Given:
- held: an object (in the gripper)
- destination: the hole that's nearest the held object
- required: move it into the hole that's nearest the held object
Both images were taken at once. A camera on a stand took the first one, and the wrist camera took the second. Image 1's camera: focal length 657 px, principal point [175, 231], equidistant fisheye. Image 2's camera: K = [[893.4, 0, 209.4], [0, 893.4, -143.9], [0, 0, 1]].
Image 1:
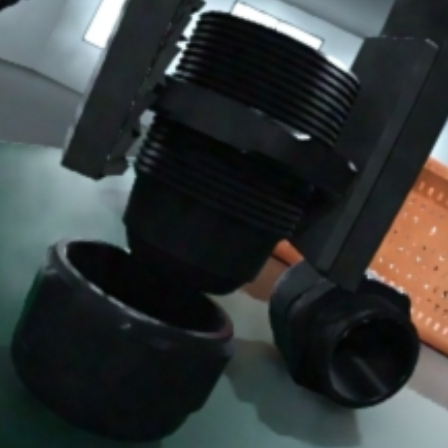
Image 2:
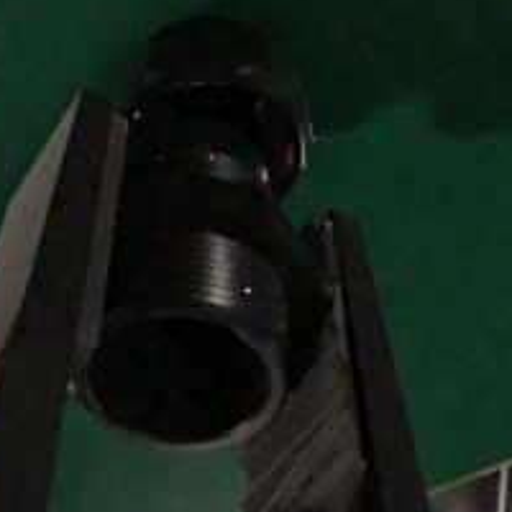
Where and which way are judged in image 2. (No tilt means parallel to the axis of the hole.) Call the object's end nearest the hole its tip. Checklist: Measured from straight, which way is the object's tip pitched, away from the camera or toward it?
The tip is pitched 4° toward the camera.
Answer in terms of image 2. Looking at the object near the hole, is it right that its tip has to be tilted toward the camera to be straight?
No
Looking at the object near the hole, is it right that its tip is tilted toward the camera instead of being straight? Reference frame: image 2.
Yes
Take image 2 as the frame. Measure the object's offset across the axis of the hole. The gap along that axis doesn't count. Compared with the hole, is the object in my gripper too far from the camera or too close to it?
It's too close to the camera.
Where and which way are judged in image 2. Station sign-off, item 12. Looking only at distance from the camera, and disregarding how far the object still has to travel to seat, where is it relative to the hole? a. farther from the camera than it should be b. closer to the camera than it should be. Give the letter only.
b
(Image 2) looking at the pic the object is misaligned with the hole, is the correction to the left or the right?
to the right
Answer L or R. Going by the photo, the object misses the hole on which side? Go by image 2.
L
